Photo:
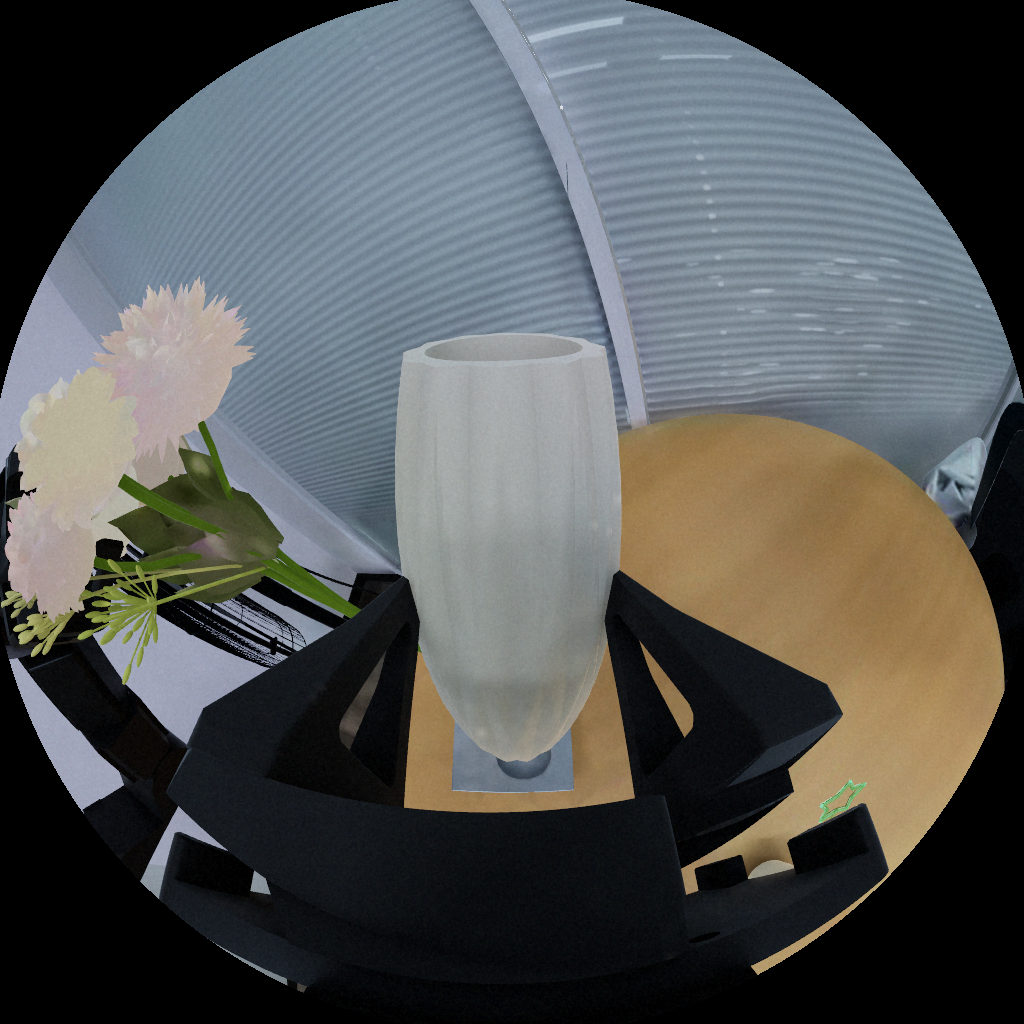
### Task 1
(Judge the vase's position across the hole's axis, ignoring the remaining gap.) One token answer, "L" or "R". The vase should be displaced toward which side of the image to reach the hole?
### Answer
R
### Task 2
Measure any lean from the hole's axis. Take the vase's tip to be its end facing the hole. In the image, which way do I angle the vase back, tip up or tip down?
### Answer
Tip up
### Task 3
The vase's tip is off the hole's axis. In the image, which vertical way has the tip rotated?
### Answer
Down
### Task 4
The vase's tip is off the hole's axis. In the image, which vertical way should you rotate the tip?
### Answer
Up
